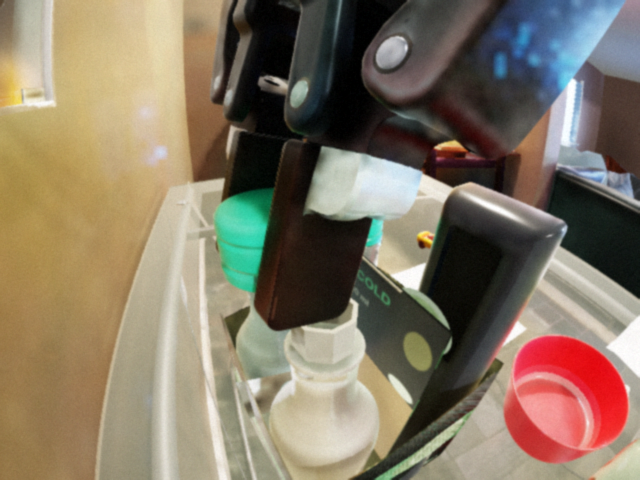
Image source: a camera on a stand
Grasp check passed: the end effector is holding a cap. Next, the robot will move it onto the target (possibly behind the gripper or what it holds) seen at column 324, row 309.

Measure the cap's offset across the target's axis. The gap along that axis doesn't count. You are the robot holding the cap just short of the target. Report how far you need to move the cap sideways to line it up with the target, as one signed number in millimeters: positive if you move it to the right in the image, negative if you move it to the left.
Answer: +13.7 mm
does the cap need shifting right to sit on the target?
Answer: yes
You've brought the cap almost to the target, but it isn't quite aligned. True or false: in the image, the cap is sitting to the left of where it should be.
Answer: True
